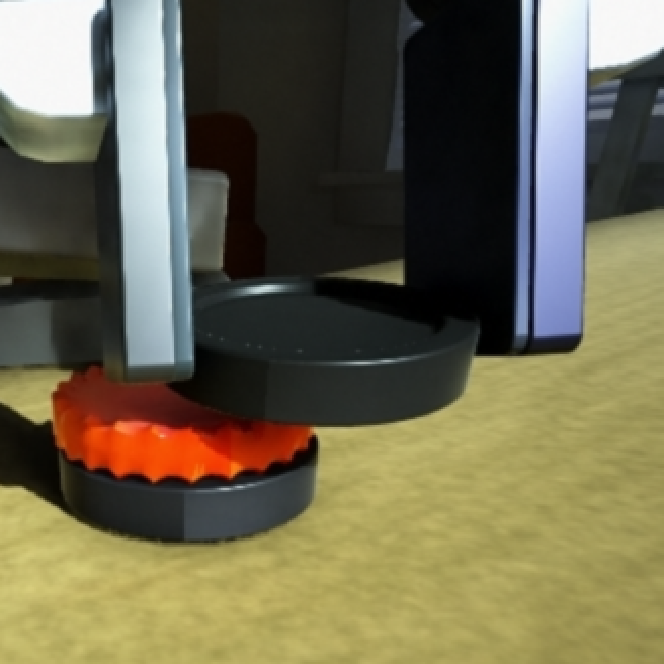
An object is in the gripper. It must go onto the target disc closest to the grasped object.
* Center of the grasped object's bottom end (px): (301, 368)
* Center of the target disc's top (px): (178, 384)
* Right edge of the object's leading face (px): (462, 372)
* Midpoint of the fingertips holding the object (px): (307, 375)
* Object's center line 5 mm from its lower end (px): (306, 325)
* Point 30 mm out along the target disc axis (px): (176, 123)
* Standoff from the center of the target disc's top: 3.3 mm
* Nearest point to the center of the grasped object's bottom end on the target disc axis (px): (178, 358)
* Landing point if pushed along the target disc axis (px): (300, 397)
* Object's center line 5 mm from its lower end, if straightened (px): (304, 324)
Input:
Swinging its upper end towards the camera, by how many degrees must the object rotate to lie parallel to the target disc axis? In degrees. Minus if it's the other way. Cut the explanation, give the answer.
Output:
-4
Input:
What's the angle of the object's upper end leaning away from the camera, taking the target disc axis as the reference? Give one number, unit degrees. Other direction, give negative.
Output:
-4
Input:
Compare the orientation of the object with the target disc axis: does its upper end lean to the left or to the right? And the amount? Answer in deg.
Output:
Right, 2°
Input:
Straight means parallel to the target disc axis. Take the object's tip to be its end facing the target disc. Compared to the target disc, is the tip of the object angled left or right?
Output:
Left.
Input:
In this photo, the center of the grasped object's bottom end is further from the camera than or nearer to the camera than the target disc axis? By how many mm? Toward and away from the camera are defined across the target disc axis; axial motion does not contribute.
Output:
Nearer, 5.0 mm
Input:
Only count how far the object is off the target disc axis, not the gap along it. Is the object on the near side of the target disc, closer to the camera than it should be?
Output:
Yes
